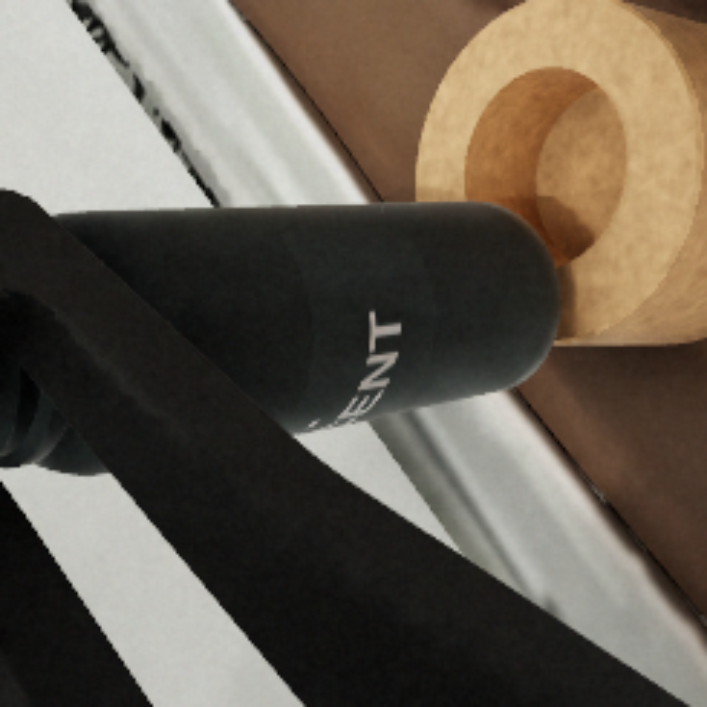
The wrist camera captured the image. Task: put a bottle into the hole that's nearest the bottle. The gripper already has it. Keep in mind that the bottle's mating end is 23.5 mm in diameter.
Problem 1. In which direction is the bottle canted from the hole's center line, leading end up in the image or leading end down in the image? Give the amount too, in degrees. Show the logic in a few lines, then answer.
Leading end at [484, 296]
30 mm back along its center line: [316, 315]
If it were straight, that would be at [297, 289]
The difference has a component of 22.5 px down in the image
At about 9.29 px/mm, that's 22.5 / 9.29 = 2.4 mm
Its rear end leans asin(2.4 / 30) = 5° that way, so its leading end points up in the image
So: up, 5 deg
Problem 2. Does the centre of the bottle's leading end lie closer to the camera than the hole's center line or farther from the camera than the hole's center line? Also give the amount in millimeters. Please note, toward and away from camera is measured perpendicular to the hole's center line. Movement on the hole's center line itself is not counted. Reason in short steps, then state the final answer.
Leading end at [484, 296], hole at [540, 168]
Gap along the axis ≈ 5.0 mm
Pushed straight in, it lands at [511, 297]
Its miss has a component of 16.8 px farther from the camera
Scale that way ≈ 6.34 px/mm
Offset = 16.8 / 6.34 = 2.6 mm
So: farther, 2.6 mm
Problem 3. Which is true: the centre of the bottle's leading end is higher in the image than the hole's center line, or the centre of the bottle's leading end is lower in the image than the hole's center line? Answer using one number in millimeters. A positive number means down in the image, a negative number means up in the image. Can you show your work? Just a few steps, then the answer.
Leading end at [484, 296], hole at [540, 168]
Gap along the axis ≈ 5.0 mm
Pushed straight in, it lands at [511, 297]
Its miss has a component of 130.5 px down in the image
Scale that way ≈ 8.02 px/mm
Offset = 130.5 / 8.02 = 16.3 mm
So: 16.3
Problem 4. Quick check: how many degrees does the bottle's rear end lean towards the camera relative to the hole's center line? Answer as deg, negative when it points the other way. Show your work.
Leading end at [484, 296]
30 mm back along its center line: [316, 315]
If it were straight, that would be at [297, 289]
The difference has a component of 19.5 px closer to the camera
At about 6.06 px/mm, that's 19.5 / 6.06 = 3.2 mm
Its rear end leans asin(3.2 / 30) = 6° that way, so its leading end points farther from the camera
So: 6
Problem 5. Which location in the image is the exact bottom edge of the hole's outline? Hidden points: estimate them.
[530, 269]
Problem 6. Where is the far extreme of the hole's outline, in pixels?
[464, 166]
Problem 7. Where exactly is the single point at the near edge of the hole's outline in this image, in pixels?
[627, 171]
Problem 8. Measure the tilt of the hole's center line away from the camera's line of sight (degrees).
39 deg
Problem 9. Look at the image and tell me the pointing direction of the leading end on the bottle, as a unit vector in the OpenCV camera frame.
[0.73, -0.05, 0.68]
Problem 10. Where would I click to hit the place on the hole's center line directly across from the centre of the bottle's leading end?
[513, 165]
